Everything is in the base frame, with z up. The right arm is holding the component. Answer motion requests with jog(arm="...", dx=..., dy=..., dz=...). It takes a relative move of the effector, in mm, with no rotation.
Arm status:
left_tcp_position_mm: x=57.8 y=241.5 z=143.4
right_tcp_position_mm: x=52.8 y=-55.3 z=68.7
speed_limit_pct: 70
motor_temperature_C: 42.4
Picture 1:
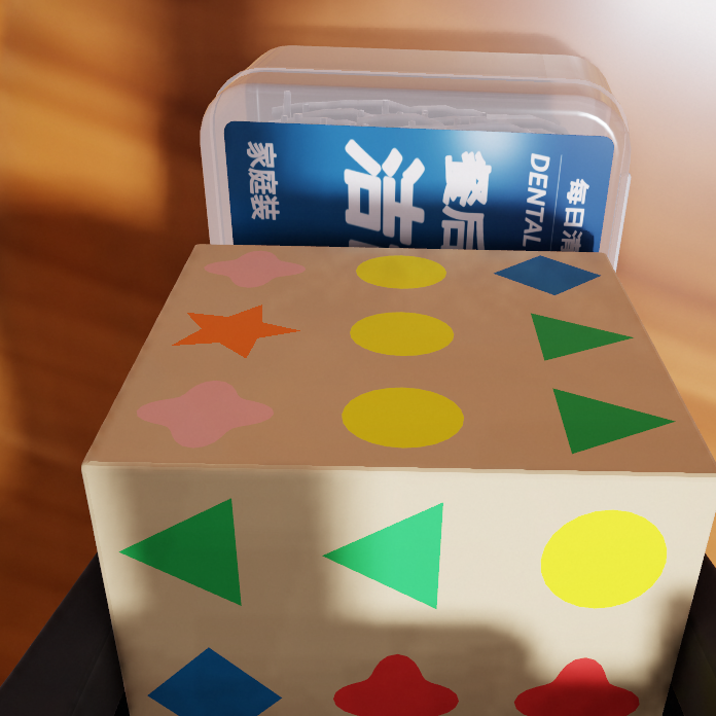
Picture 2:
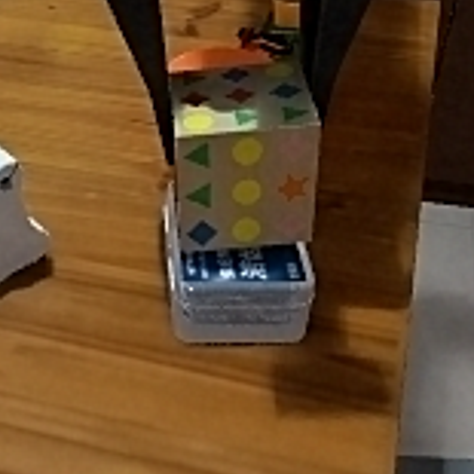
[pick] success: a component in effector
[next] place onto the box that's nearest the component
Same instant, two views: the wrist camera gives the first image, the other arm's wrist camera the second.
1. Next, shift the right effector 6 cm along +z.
jog(arm="right", dx=0.0, dy=0.0, dz=60.0)
